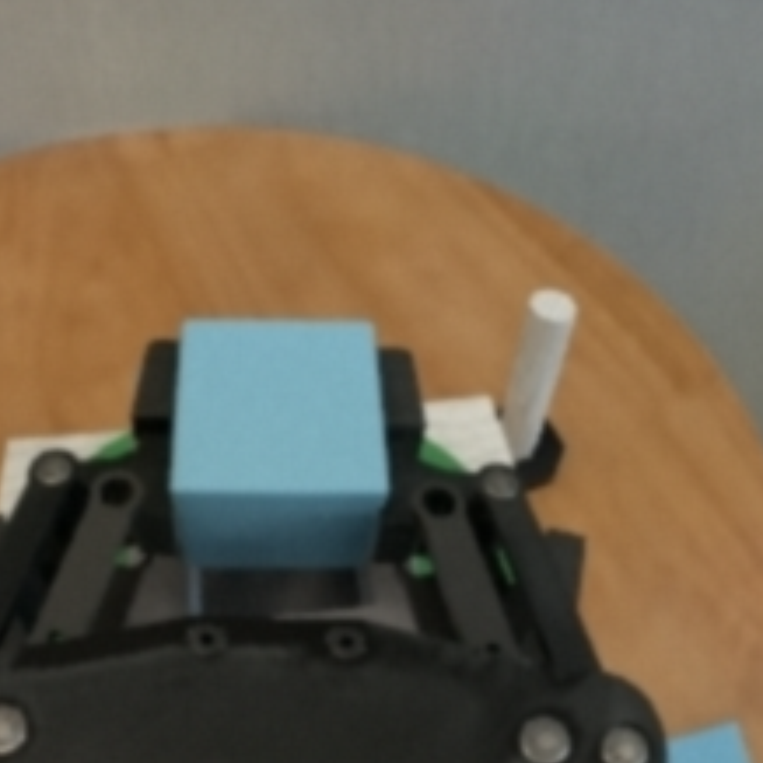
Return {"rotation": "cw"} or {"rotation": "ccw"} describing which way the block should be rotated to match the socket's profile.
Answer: {"rotation": "ccw"}
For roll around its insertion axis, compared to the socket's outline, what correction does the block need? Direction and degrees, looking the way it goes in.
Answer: Counterclockwise 4°
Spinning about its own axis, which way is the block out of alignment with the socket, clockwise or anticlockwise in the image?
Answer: It's out clockwise.
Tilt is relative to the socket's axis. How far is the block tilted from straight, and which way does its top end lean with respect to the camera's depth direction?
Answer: 10 degrees, top end toward the camera
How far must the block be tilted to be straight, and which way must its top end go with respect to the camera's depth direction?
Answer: 10 degrees, top end away from the camera
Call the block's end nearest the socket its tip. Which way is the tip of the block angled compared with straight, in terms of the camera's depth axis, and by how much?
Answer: Away from the camera, 10°
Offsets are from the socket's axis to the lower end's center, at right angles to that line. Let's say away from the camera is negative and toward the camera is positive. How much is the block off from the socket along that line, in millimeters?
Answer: -6 mm
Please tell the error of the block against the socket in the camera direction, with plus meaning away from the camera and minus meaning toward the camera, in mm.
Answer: +6 mm
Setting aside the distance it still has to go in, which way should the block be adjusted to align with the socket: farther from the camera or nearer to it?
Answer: Nearer
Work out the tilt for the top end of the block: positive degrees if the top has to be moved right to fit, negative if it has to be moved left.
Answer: -3°
